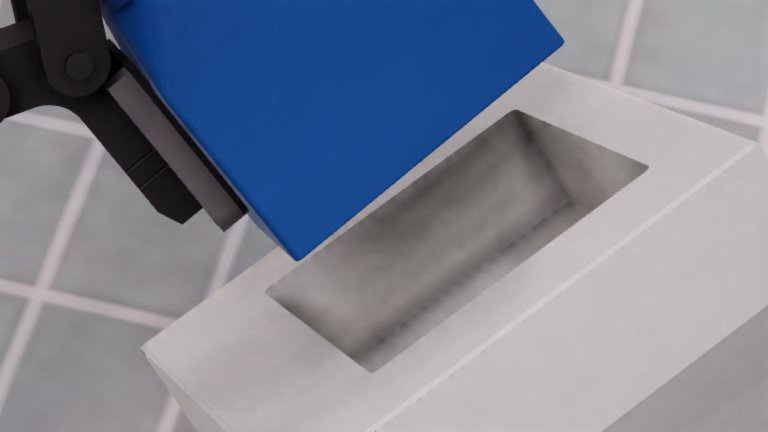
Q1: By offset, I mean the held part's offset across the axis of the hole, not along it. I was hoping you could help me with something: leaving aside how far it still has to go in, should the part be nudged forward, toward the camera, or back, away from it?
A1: back

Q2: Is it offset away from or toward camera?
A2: Toward

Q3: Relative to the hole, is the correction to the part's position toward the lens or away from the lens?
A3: Away from the lens

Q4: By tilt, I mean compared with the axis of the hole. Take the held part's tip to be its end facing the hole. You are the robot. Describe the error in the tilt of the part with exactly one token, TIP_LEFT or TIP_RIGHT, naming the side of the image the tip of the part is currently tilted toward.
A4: TIP_RIGHT

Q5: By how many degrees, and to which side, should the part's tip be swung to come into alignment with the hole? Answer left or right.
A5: 7 degrees, left

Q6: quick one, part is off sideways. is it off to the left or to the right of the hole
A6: to the right

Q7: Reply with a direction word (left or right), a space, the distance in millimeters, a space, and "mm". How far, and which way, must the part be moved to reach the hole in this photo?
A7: left 2.1 mm

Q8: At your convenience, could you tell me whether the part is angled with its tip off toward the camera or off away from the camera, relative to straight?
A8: Toward

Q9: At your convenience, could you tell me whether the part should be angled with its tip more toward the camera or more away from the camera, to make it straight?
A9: Away

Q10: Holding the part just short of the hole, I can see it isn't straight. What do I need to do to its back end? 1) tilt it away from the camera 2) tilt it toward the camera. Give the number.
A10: 2
